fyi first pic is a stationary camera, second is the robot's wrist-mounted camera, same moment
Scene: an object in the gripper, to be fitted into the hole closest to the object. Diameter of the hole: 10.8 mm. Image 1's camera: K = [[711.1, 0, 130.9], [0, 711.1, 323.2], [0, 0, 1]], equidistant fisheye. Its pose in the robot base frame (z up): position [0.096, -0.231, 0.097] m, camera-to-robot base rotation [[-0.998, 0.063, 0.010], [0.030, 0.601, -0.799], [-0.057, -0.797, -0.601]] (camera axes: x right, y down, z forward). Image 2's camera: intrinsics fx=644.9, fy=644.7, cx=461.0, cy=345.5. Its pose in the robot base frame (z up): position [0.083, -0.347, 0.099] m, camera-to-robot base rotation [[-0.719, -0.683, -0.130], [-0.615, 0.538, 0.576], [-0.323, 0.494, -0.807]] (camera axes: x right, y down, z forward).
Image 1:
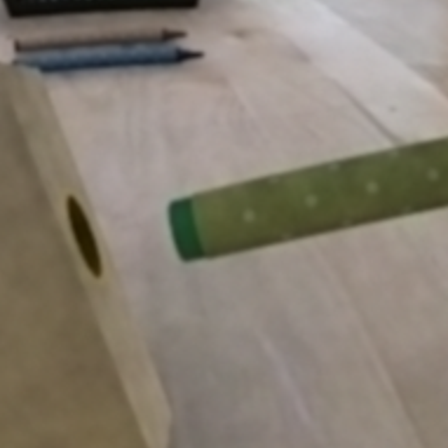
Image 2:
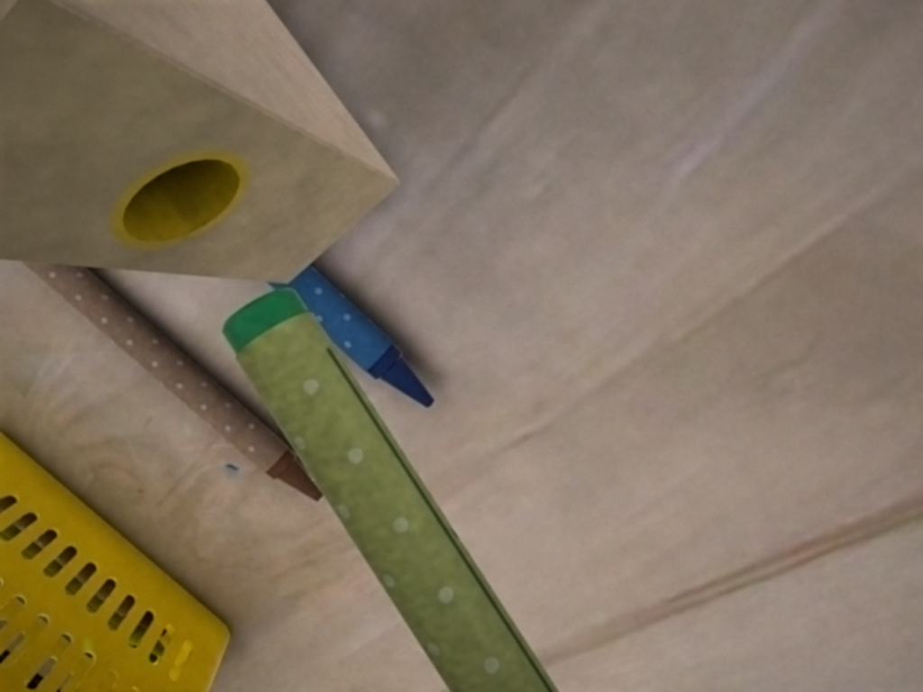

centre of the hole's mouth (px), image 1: [84, 236]
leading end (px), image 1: [175, 232]
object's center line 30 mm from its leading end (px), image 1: [426, 176]
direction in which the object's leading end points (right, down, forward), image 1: [-0.95, 0.21, 0.24]
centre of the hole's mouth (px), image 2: [184, 202]
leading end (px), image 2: [257, 309]
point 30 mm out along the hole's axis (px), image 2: [376, 483]
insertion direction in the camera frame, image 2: [-0.58, -0.80, 0.13]
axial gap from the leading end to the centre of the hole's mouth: 10.7 mm
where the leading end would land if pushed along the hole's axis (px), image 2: [195, 218]
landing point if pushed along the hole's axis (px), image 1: [91, 262]
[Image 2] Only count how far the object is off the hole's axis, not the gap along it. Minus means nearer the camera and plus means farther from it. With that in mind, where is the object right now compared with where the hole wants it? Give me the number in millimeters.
+3.4 mm
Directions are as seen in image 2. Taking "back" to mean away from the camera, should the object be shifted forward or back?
forward
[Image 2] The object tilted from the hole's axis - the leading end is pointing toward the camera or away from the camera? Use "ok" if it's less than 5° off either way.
toward
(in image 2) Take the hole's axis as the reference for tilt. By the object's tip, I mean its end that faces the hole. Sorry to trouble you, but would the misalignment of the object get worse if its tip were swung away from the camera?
No
